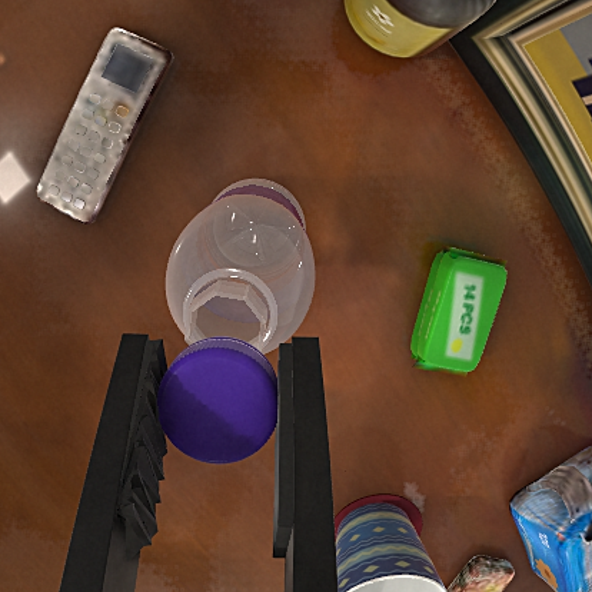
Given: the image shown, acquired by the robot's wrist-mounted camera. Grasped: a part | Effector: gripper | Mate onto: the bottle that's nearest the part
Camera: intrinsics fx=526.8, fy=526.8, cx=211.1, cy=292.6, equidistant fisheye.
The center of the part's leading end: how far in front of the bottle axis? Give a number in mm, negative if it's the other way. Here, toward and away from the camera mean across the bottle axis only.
-9.7
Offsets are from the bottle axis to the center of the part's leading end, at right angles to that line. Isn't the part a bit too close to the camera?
No
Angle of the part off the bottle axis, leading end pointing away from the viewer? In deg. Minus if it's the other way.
10.0
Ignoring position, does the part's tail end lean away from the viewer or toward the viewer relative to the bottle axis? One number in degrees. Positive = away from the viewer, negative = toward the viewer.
-10.0
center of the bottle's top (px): [224, 331]
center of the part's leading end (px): [222, 390]
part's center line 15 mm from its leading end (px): [217, 407]
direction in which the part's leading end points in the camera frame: [0.09, -0.10, 0.99]
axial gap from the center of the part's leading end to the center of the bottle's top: 18.0 mm
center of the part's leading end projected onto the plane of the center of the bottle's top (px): [228, 363]
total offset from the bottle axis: 10.3 mm
